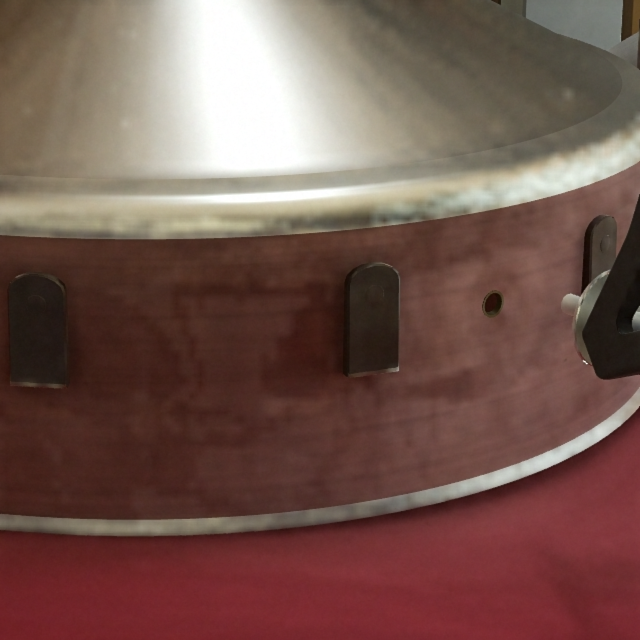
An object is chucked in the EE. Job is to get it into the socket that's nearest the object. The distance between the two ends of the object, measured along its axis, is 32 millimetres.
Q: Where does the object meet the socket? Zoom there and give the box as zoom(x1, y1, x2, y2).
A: zoom(430, 180, 640, 390)
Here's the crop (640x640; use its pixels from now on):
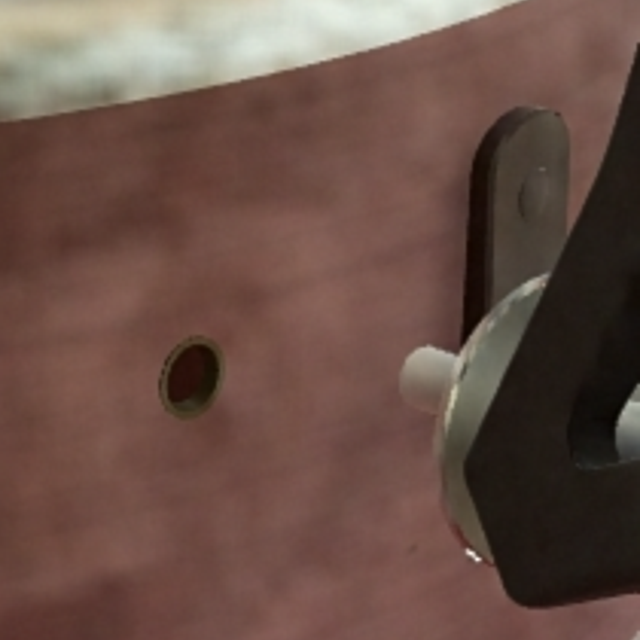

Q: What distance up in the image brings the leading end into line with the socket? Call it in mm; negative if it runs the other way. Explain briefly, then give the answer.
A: Leading end at (421, 376), socket at (194, 378)
Gap along the axis ≈ 27.6 mm
Pushed straight in, it lands at (211, 299)
Its miss has a component of 79.6 px up in the image
Scale that way ≈ 10.84 px/mm
Offset = 79.6 / 10.84 = 7.3 mm
Final answer: -7.3

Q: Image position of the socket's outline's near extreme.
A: (171, 370)

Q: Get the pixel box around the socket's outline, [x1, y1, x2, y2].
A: [169, 345, 218, 411]

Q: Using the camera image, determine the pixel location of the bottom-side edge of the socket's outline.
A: (181, 410)

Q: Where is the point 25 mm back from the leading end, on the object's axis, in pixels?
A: (625, 448)

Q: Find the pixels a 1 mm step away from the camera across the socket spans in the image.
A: 7.5

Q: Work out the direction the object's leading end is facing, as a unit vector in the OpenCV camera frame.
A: [-0.60, -0.25, 0.76]

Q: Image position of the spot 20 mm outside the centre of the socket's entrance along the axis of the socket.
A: (343, 435)

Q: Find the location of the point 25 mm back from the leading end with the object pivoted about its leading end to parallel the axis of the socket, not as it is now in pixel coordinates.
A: (626, 451)

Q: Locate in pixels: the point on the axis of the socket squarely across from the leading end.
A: (403, 458)
